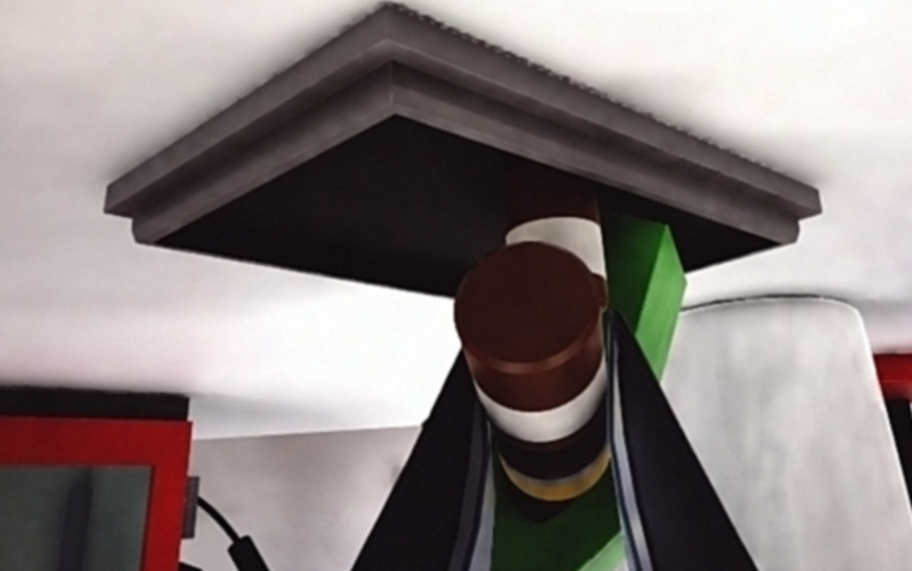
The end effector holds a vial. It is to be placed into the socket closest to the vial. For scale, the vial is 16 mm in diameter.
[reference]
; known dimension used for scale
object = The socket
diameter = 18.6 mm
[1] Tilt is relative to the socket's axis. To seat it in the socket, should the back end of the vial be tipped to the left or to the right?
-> left
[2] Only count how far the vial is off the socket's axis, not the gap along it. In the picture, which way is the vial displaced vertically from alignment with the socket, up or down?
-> Up
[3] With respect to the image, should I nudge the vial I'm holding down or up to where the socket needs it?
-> down
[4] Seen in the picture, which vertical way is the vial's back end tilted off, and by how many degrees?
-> Up, 15°
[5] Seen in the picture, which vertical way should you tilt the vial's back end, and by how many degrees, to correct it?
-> Down, 15°
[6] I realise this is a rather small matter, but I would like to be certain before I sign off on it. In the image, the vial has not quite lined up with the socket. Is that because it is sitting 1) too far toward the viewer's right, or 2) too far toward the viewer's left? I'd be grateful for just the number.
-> 1
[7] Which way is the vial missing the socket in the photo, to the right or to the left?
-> It's missing it to the right.
